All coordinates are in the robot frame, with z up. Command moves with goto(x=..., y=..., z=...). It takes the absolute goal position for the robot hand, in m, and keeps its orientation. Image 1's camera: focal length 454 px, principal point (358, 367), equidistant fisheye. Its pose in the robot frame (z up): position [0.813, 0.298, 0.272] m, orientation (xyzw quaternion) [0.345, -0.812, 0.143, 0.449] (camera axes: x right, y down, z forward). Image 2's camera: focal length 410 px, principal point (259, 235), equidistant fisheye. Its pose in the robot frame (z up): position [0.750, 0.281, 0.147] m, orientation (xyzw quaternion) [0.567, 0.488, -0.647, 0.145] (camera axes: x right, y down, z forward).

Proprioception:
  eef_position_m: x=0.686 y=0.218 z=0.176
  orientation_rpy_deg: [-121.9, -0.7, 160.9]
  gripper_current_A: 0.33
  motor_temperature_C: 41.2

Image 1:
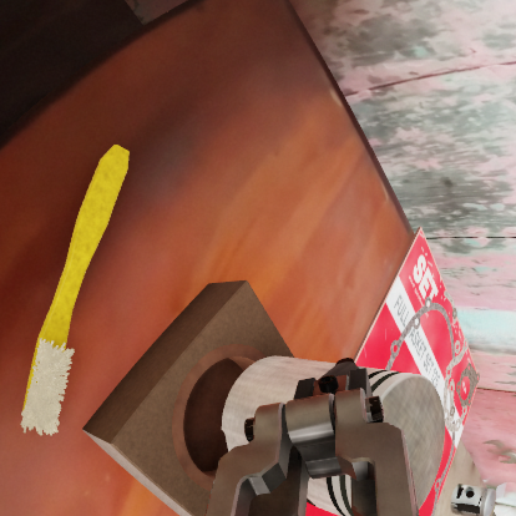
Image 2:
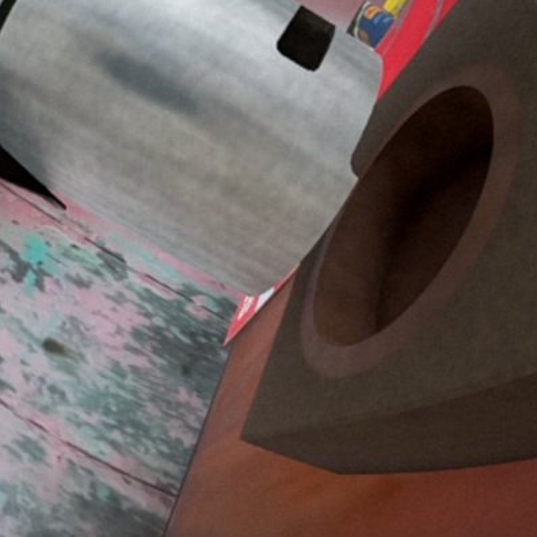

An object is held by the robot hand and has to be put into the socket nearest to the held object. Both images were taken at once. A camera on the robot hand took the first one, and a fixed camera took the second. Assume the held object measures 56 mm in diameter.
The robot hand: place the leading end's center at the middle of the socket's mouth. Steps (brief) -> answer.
Now at x=0.686 y=0.218 z=0.176
Move by x=0.005 y=0.008 z=-0.016
x: 0.686 + 0.005 = 0.691
y: 0.218 + 0.008 = 0.226
z: 0.176 - 0.016 = 0.160
=> goto(x=0.691, y=0.226, z=0.160)
